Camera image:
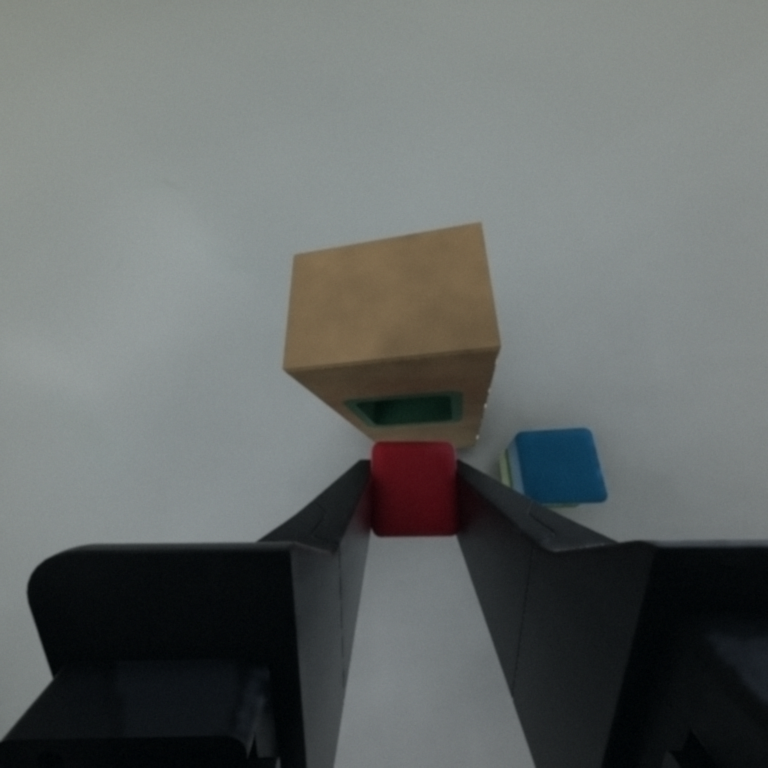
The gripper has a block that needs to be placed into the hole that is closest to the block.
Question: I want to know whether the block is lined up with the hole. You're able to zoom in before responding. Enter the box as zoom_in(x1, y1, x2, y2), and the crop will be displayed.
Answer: zoom_in(280, 330, 500, 550)
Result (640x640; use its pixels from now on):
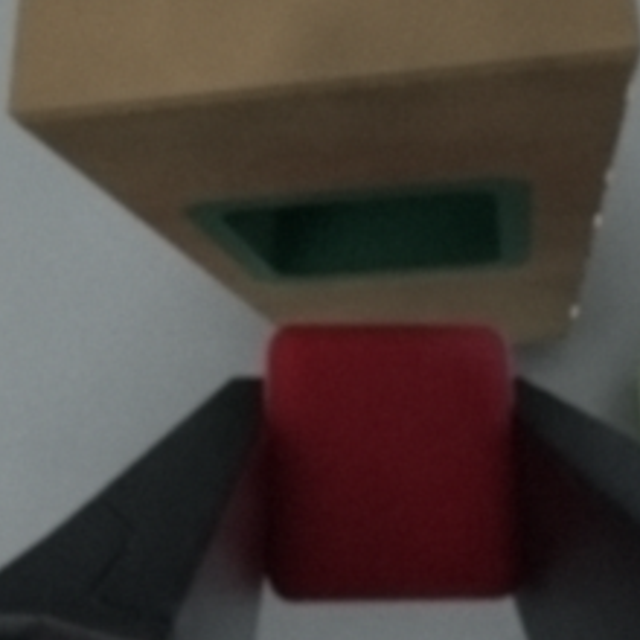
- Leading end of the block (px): [374, 333]
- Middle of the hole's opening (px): [372, 239]
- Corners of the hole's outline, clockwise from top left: [213, 211], [497, 188], [502, 263], [279, 278]
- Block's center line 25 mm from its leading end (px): [380, 570]
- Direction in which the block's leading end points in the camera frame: [0.00, -0.96, 0.27]
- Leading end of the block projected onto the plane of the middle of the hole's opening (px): [371, 247]
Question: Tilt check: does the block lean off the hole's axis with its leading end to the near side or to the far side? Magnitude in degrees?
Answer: Near side, 5°
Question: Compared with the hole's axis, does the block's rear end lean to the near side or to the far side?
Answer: Far side
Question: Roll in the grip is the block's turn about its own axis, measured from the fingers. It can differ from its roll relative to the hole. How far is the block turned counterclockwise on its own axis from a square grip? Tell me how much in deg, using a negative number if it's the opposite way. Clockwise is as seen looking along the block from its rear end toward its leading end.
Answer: -3
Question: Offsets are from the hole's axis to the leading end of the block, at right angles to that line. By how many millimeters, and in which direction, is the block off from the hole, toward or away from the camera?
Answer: 3.2 mm away from the camera
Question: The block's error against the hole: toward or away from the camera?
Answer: Away
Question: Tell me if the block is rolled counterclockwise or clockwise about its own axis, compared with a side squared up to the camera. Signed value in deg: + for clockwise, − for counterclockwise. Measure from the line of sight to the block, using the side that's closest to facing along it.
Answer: 8
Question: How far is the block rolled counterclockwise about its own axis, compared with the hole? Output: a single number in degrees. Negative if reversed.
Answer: -16
